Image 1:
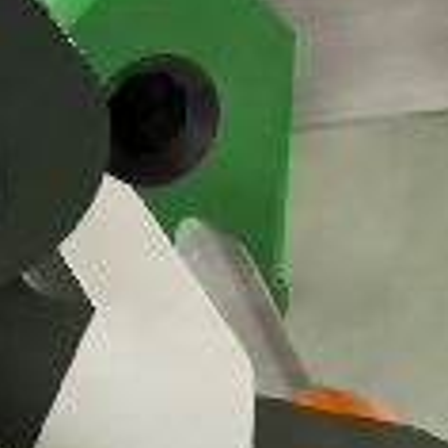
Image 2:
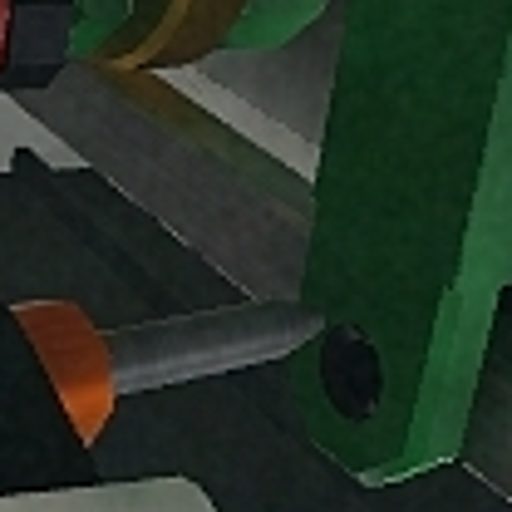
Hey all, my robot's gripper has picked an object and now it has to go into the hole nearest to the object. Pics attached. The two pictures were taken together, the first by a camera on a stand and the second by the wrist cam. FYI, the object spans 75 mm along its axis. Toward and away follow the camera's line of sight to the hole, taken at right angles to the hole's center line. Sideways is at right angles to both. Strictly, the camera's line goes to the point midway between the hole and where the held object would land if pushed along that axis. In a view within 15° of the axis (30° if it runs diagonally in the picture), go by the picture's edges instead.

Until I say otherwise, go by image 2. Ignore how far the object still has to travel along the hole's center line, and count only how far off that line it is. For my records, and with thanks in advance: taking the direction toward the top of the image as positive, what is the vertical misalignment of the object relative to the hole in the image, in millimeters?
+6.2 mm
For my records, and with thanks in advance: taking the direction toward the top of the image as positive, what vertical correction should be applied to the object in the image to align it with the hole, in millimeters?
-6.2 mm
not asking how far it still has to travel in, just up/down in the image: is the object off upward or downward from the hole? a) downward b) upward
b
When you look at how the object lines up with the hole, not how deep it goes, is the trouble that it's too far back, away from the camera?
No
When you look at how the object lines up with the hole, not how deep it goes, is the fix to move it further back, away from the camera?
Yes
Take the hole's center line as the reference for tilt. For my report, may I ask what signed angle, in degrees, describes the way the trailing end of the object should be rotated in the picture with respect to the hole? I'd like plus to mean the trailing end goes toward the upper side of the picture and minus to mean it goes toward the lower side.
+2.2°
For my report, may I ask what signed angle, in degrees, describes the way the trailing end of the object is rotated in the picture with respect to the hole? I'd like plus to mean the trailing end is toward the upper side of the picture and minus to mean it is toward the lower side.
-2.2°
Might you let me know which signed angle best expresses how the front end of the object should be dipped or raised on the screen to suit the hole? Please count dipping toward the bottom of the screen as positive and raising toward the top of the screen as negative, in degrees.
+2.2°
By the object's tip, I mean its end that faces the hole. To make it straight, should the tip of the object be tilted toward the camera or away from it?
The tip should be tilted 9.3° toward the camera.
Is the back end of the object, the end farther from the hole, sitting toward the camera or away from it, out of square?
Toward the camera
